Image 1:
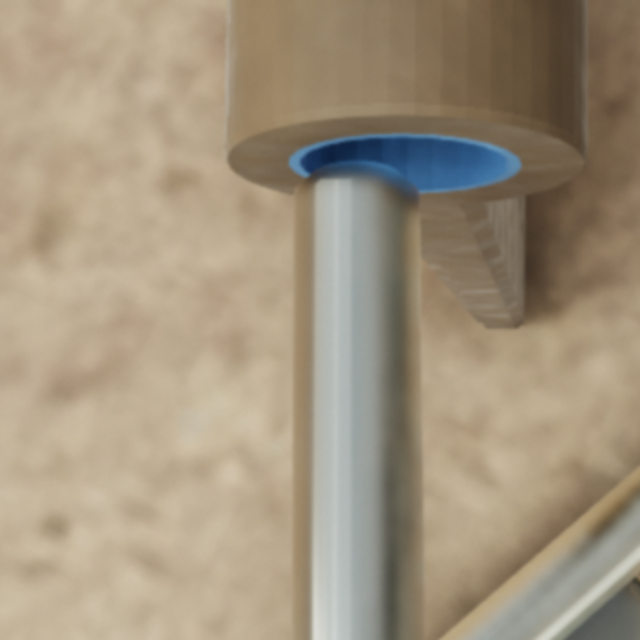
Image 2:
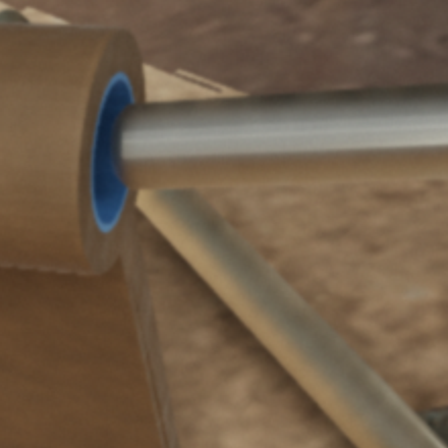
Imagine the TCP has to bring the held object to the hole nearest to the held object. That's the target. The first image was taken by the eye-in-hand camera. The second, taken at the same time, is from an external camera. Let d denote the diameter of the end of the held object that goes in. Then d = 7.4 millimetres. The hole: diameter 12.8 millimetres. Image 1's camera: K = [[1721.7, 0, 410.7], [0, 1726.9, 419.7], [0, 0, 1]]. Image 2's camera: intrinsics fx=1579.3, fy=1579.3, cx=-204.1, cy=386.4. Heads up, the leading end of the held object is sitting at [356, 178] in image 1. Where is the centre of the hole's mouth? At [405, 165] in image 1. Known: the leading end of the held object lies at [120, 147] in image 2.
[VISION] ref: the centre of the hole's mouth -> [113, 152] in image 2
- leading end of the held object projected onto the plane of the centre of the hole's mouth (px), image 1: [356, 151]
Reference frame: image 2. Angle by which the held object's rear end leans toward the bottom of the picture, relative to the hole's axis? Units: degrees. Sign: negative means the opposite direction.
-7
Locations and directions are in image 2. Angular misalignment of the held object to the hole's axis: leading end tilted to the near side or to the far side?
far side
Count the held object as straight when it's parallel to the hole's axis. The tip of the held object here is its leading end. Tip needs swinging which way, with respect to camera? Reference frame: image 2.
Toward the camera.
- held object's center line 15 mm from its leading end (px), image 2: [298, 138]
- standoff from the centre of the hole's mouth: 1.6 mm
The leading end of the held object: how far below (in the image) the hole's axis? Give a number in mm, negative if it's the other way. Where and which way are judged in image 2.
-0.5
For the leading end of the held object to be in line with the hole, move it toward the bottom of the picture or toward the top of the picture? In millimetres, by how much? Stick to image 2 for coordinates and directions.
down, 0.5 mm
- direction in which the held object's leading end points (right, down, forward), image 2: [-0.86, -0.03, 0.51]
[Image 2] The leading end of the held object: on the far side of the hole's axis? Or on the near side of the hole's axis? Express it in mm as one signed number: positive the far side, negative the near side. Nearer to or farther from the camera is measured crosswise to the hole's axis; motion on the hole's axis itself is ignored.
-4.3
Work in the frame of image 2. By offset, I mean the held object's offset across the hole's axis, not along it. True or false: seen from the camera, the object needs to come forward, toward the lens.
False
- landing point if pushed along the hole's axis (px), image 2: [101, 146]
